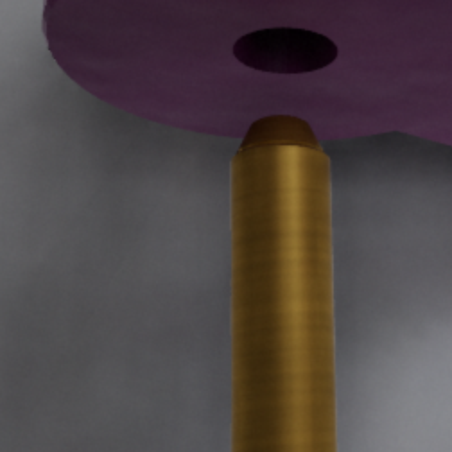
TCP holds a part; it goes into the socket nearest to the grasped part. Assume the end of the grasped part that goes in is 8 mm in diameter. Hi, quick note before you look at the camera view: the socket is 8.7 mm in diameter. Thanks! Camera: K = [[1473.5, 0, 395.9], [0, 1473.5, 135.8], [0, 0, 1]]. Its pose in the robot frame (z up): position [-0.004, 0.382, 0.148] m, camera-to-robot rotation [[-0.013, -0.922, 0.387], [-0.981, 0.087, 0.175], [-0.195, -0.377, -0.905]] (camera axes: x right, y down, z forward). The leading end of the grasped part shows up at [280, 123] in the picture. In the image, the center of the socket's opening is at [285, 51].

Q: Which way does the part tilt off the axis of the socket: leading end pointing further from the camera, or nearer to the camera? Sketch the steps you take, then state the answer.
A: If it were straight, the part would be seen about 67° from end-on
It's seen about 70° from end-on
Its tail end leans 70 - 67 = 3° further from the camera, so its leading end points nearer to the camera
So: Nearer
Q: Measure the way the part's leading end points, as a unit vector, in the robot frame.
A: [1.00, 0.02, 0.05]
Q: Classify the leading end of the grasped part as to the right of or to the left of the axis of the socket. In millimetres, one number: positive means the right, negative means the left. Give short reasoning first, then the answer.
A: Leading end at [280, 123], socket at [285, 51]
Gap along the axis ≈ 6.4 mm
Pushed straight in, it lands at [281, 52]
Its miss has a component of 4.0 px to the left
Scale that way ≈ 12.13 px/mm
Offset = 4.0 / 12.13 = 0.3 mm
So: -0.3
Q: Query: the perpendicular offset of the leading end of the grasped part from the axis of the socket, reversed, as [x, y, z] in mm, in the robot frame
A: [0.0, -0.4, 0.1]
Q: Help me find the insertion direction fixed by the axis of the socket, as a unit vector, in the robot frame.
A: [1.00, 0.00, 0.00]
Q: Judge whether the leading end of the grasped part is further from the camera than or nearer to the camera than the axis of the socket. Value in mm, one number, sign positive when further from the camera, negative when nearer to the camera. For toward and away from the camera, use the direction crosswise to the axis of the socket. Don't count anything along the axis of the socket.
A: 0.2
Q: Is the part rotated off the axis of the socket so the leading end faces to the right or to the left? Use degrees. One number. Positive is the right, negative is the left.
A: -2
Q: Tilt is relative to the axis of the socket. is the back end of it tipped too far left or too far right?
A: right
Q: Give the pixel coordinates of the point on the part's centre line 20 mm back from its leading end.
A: [283, 368]
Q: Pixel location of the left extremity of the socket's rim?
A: [232, 50]
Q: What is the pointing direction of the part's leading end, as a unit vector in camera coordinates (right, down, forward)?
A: [-0.04, -0.94, 0.34]
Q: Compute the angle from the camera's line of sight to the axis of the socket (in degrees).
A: 64°
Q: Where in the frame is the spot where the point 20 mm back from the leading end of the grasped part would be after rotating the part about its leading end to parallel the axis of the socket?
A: [275, 365]
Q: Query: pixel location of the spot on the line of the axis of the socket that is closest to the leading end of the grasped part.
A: [284, 122]
